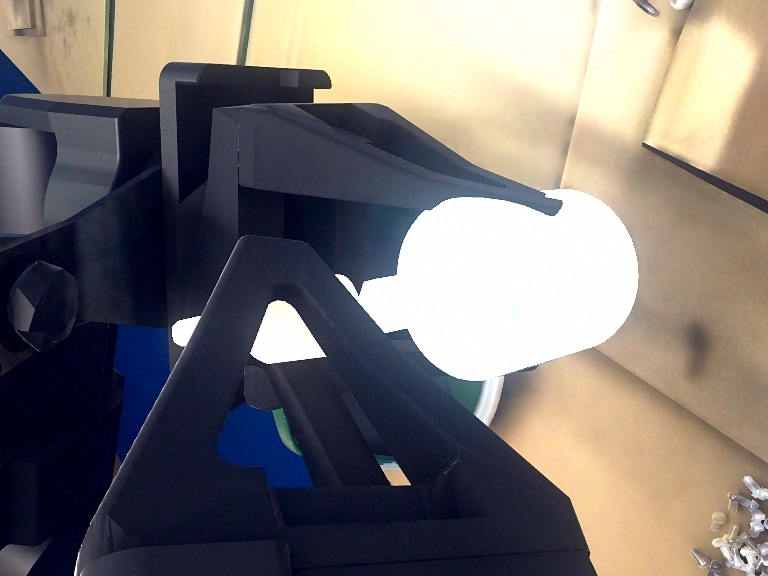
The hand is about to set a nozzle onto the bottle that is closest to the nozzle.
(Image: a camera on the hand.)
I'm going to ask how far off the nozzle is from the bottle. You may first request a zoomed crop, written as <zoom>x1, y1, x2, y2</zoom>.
<zoom>50, 140, 400, 490</zoom>
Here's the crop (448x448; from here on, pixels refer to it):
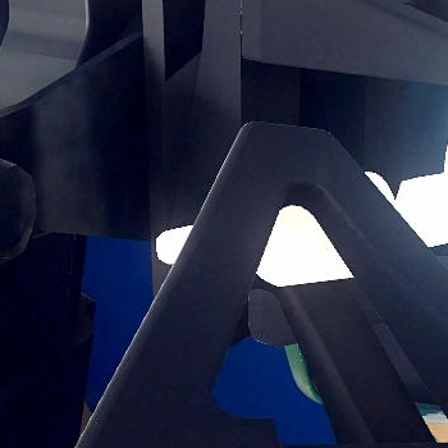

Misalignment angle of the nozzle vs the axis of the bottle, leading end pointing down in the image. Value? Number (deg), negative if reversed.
4

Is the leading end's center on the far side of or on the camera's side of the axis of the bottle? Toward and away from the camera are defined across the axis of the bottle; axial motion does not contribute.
camera's side

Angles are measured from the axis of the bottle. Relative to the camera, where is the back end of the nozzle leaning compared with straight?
Away from the camera

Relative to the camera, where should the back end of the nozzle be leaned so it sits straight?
Toward the camera
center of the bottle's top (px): [416, 213]
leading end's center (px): [373, 223]
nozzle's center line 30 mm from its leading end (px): [198, 244]
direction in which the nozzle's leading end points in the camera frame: [0.84, -0.09, 0.53]
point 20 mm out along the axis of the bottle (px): [318, 232]
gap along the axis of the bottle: 10.7 mm
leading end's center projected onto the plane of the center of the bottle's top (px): [424, 213]
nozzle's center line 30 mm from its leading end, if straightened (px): [206, 255]
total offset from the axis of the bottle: 2.4 mm
